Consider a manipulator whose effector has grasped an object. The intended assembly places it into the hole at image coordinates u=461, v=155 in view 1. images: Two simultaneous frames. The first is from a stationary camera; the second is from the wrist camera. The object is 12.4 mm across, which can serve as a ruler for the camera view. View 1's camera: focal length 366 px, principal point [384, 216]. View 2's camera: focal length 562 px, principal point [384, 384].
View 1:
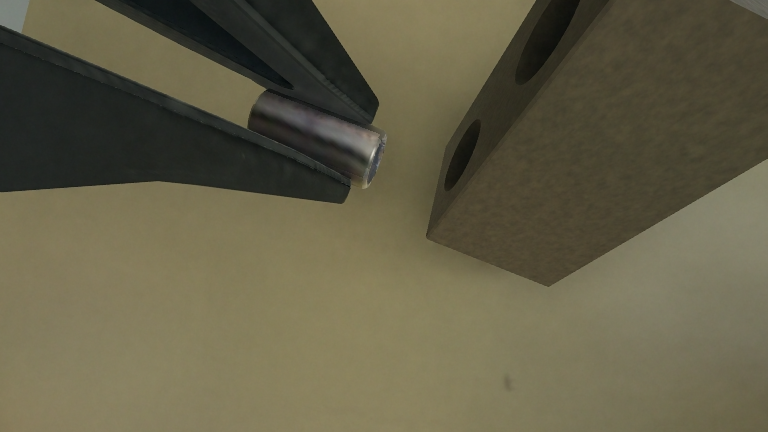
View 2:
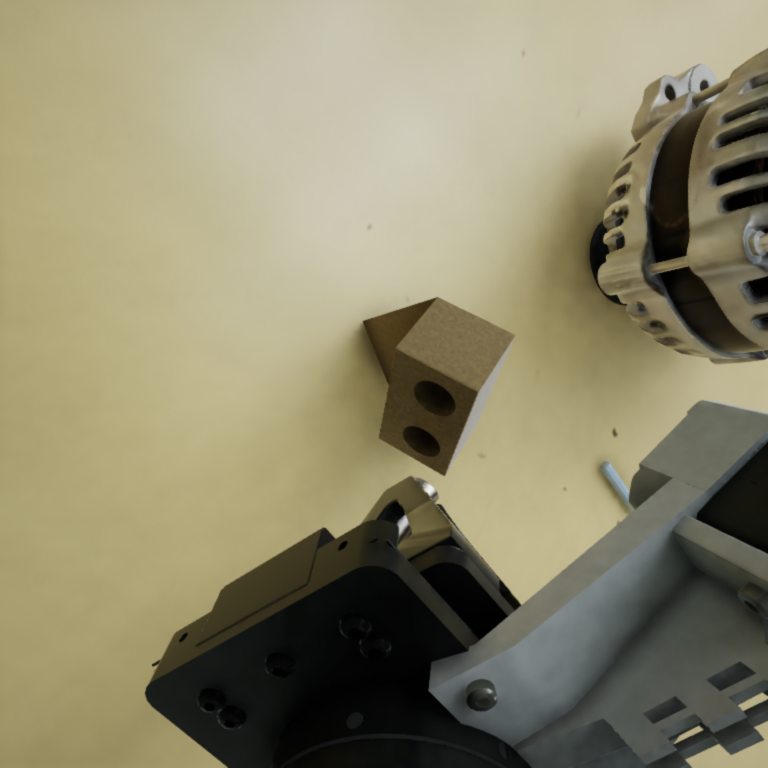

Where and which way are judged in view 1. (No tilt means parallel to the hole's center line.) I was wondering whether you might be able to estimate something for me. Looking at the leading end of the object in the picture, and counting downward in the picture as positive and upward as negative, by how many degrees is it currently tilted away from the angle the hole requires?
-2°

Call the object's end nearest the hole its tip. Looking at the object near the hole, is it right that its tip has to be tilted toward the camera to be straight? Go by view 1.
No

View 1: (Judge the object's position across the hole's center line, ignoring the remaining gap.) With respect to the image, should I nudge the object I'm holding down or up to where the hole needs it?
up

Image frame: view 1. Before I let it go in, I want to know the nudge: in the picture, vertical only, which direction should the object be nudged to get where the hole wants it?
Up

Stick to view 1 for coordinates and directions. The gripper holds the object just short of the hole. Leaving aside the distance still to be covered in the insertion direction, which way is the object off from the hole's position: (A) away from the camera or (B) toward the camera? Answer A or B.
B
